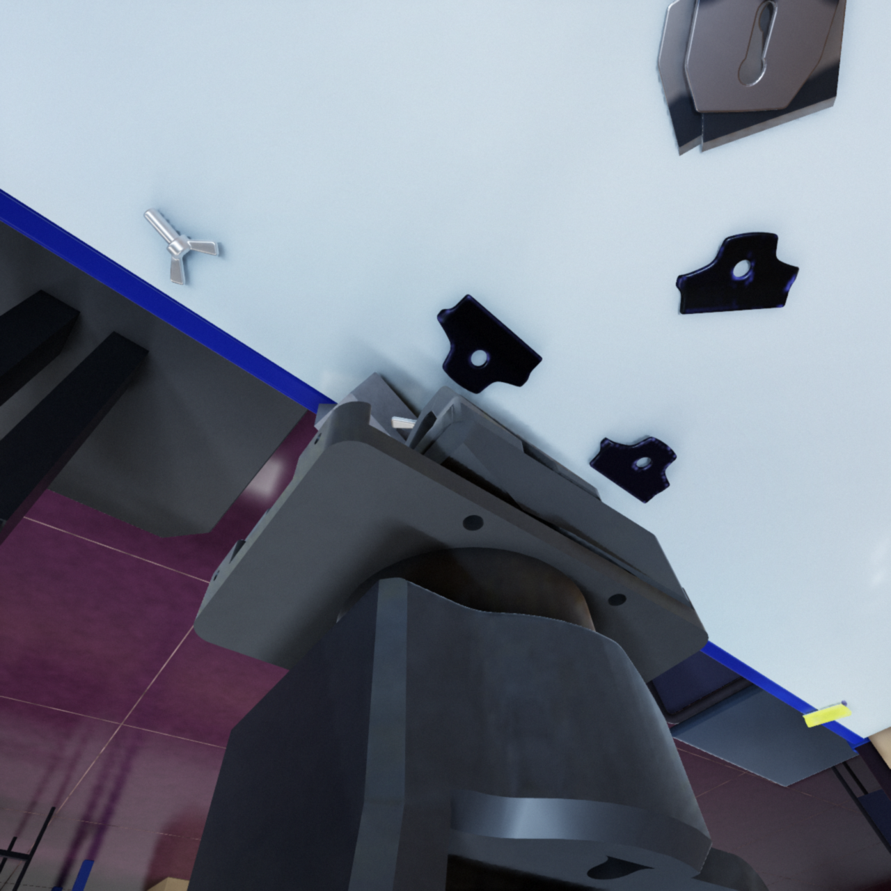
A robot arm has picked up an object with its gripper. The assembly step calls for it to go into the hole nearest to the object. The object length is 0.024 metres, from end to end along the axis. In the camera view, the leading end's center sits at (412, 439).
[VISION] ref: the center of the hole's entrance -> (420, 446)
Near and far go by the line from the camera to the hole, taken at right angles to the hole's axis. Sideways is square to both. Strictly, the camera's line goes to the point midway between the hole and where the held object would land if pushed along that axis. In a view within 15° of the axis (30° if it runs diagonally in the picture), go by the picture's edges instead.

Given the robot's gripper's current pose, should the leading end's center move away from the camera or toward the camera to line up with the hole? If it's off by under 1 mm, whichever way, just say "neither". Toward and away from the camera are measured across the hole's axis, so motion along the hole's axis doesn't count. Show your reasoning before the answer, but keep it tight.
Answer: Leading end at (412, 439), hole at (420, 446)
Gap along the axis ≈ 2.8 mm
Pushed straight in, it lands at (407, 442)
Its miss has a component of 7.8 px toward the camera
Scale that way ≈ 1.61 px/mm
Offset = 7.8 / 1.61 = 4.8 mm
Answer: away

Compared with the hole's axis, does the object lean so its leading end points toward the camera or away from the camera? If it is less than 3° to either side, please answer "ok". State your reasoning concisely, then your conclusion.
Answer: If it were straight, the object would be seen about 50° from end-on
It's seen about 45° from end-on
Its tail end leans 50 - 45 = 5° toward the camera, so its leading end points away from the camera
Answer: away

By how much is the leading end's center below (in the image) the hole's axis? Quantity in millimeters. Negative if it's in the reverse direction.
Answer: -4.3

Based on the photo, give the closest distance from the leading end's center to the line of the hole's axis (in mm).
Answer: 6.5
